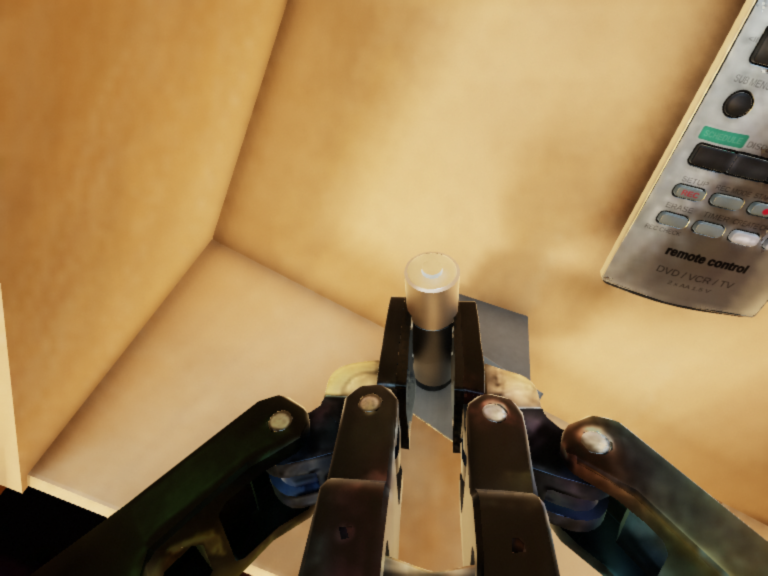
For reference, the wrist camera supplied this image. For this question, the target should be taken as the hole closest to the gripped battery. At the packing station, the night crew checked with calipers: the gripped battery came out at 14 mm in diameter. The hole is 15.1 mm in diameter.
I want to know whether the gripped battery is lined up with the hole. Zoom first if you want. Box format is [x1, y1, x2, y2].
[340, 230, 560, 450]
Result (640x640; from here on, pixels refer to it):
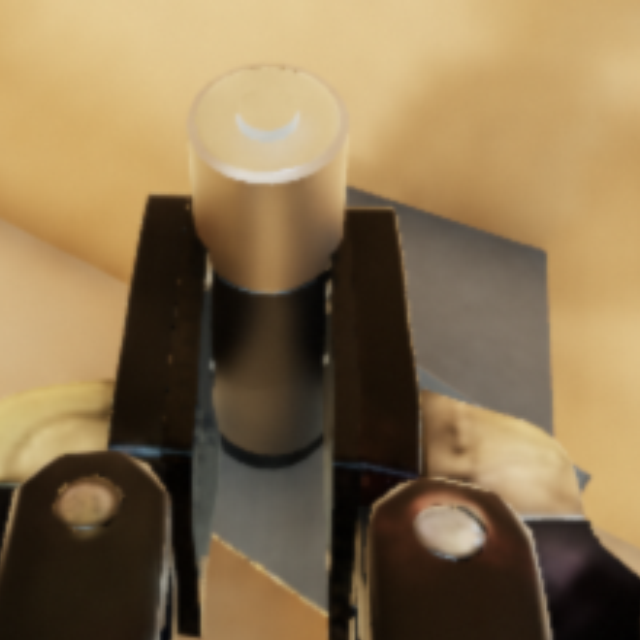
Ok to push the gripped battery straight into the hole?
No. Tilt the gripped battery's tail end 22.7° toward the bottom of the picture, pivoting on its leading end. Then slide it straight in.
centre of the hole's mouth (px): [268, 401]
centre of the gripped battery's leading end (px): [270, 400]
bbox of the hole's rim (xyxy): [202, 335, 335, 469]
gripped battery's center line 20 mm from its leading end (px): [269, 300]
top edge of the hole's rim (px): [266, 335]
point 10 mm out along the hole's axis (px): [267, 389]
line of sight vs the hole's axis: 7.6°
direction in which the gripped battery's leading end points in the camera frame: [0.08, 0.64, 0.76]
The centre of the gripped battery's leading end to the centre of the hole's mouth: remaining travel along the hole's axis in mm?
Unclear when looking along the axis: probably 0 to 14 mm. A side view would help.
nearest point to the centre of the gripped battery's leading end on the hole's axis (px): [268, 398]
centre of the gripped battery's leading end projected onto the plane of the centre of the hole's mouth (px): [271, 404]
